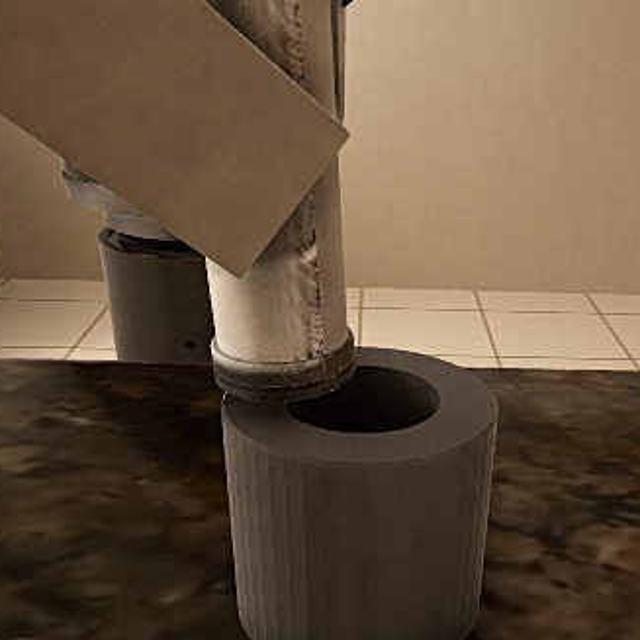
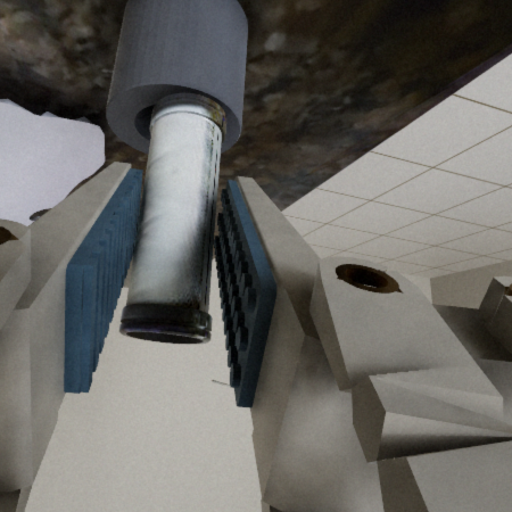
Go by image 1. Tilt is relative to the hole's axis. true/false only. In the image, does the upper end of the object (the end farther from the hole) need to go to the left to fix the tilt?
false

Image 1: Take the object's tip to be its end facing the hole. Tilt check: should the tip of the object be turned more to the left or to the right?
left

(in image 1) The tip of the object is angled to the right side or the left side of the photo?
It is angled to the right side.

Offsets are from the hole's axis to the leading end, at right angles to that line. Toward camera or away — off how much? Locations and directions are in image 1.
3 mm away from the camera.

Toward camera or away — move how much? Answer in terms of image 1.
3 mm toward the camera.

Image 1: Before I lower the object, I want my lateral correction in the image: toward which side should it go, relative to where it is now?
The right.

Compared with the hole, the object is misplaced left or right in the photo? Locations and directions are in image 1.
Left

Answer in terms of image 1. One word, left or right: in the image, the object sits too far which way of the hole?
left
